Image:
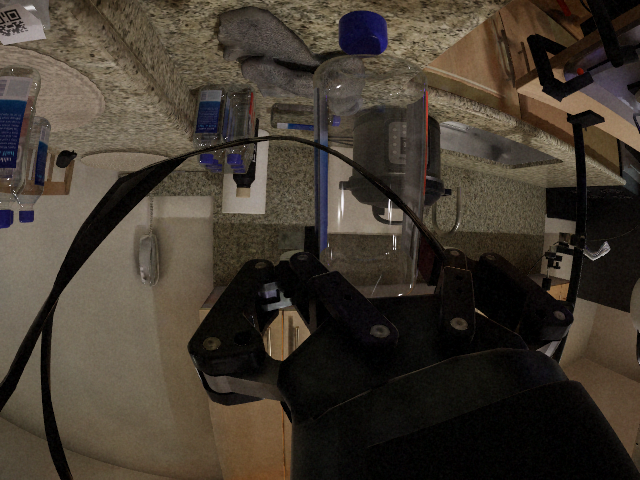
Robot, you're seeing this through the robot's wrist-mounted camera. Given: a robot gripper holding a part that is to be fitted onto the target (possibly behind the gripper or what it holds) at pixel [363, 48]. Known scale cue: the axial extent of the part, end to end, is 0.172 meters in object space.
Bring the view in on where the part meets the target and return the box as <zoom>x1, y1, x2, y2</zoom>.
<zoom>260, 0, 540, 280</zoom>
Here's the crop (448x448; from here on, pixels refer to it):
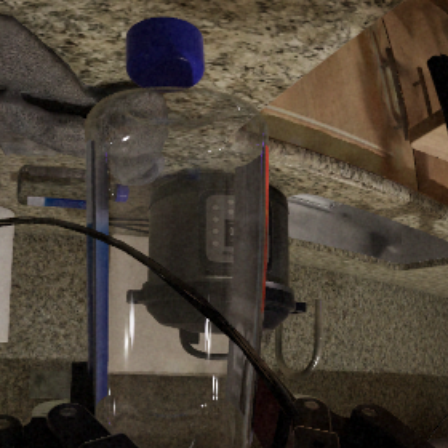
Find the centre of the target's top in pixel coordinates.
[165, 77]
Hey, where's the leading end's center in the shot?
[174, 106]
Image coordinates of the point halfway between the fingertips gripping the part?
[166, 378]
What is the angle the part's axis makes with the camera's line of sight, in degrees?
73
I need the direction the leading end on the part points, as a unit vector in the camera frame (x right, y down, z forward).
[-0.01, -0.95, -0.32]
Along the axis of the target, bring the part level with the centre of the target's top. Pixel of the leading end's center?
[173, 66]
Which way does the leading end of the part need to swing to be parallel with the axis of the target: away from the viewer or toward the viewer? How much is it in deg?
14 degrees away
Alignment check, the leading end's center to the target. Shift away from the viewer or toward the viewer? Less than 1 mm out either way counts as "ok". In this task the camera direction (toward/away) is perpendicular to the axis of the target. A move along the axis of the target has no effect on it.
away
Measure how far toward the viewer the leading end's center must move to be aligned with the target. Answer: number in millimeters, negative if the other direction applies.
-7.3
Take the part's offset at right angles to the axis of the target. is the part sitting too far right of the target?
yes
